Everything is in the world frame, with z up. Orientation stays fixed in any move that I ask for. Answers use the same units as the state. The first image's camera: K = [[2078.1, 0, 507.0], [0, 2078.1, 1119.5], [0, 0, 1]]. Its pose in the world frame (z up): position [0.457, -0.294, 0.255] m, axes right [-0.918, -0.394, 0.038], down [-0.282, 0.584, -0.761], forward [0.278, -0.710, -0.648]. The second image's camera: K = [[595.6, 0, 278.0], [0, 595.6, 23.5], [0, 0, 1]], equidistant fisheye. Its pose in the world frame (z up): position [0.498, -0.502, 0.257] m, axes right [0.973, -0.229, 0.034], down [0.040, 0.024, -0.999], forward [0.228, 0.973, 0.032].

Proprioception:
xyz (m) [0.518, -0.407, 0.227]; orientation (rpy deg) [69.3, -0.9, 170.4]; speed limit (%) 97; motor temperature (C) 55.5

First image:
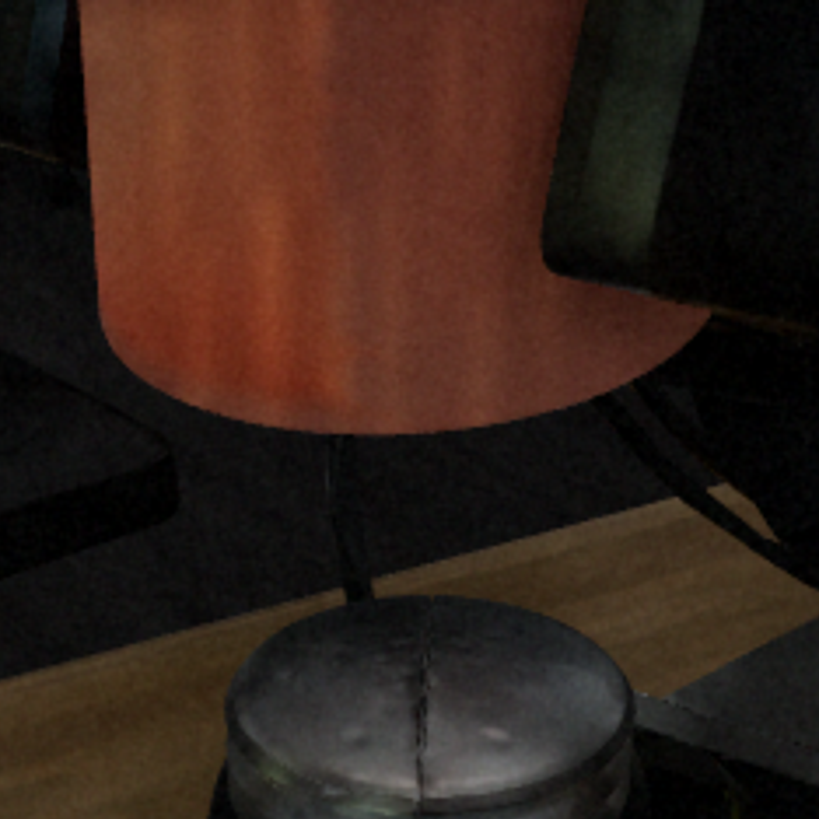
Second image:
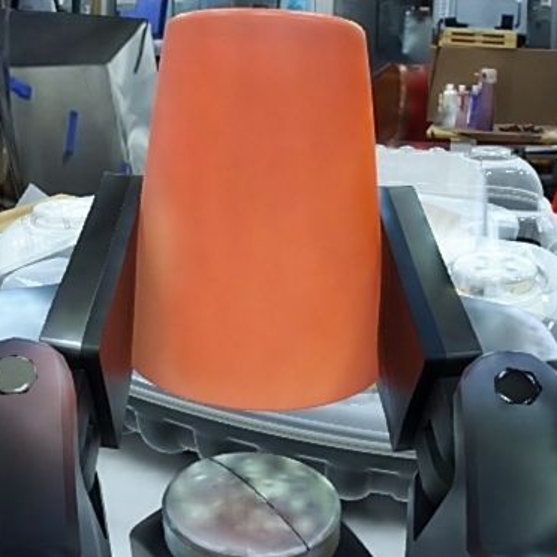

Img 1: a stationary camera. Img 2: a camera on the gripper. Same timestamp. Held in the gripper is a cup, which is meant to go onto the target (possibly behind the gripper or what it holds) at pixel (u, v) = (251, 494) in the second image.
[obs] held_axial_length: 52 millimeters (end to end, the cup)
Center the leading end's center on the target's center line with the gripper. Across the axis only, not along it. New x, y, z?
[0.517, -0.411, 0.227]
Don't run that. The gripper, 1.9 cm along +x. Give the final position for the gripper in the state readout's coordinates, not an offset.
[0.537, -0.407, 0.227]
